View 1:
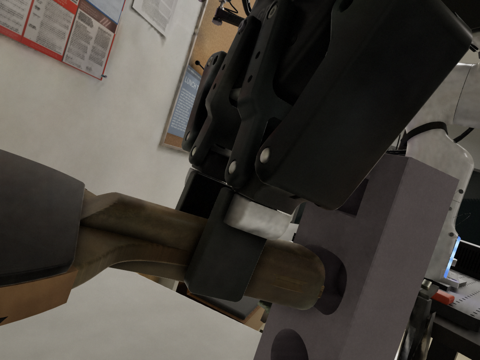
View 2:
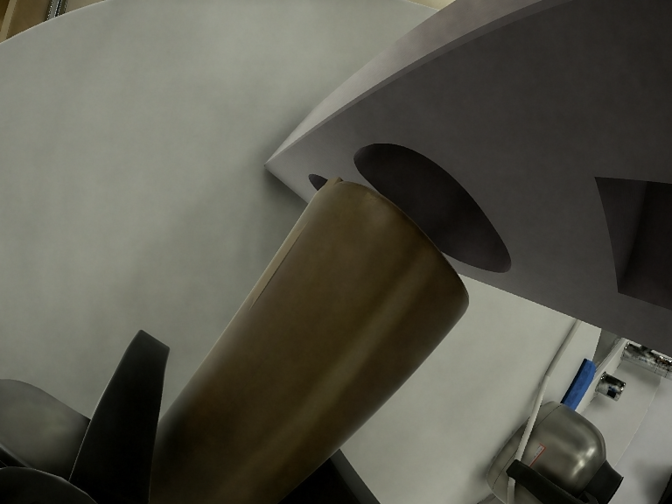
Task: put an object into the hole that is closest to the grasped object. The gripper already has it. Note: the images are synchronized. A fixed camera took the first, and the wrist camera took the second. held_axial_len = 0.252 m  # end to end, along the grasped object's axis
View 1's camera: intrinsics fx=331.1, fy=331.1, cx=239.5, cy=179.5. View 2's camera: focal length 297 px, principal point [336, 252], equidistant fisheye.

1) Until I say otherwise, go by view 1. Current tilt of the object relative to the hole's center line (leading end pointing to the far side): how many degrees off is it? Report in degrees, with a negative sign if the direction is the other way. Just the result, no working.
-2

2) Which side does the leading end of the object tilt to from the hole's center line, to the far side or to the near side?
near side

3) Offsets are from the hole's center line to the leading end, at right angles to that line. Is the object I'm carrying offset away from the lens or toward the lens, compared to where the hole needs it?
It's offset away from the lens.

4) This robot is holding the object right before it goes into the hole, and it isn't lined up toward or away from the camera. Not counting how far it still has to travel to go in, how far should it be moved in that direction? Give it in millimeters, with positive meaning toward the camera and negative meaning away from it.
+1.9 mm

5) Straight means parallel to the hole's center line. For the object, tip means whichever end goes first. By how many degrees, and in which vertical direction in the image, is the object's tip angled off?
4° down

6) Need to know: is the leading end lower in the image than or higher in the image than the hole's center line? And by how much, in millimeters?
0.3 mm lower

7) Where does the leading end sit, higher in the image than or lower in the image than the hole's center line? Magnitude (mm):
0.3 mm lower
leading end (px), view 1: [301, 275]
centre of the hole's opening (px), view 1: [317, 277]
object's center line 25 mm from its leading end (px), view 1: [257, 265]
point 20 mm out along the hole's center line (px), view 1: [284, 272]
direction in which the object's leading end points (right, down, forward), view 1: [0.85, 0.31, 0.42]
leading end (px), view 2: [399, 243]
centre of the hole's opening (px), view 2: [432, 214]
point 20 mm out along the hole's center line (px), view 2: [368, 303]
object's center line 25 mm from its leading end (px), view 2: [310, 354]
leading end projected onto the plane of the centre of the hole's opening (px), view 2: [424, 208]
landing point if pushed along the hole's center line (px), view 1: [314, 277]
